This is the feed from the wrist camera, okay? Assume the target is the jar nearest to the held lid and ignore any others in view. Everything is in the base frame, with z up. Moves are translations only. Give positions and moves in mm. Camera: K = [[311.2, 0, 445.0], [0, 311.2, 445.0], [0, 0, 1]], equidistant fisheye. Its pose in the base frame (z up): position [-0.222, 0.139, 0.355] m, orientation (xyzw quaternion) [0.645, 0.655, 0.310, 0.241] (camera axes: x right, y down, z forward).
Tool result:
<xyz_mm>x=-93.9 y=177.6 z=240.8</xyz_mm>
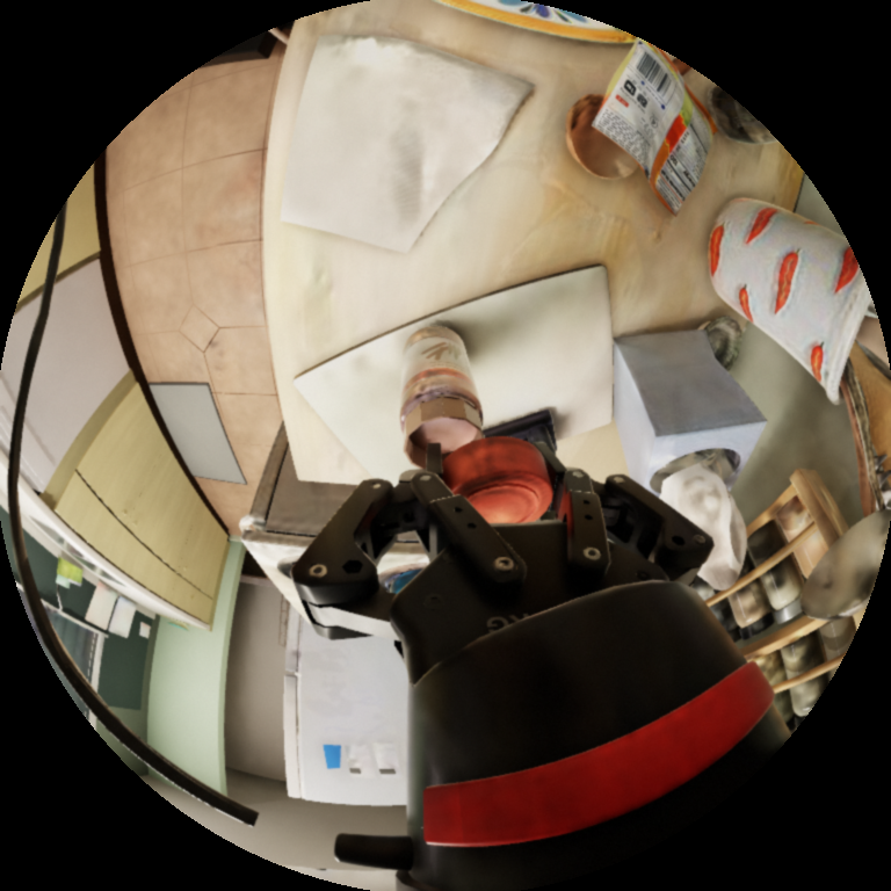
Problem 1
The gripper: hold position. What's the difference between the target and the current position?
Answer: x=0.0 y=0.0 z=0.0
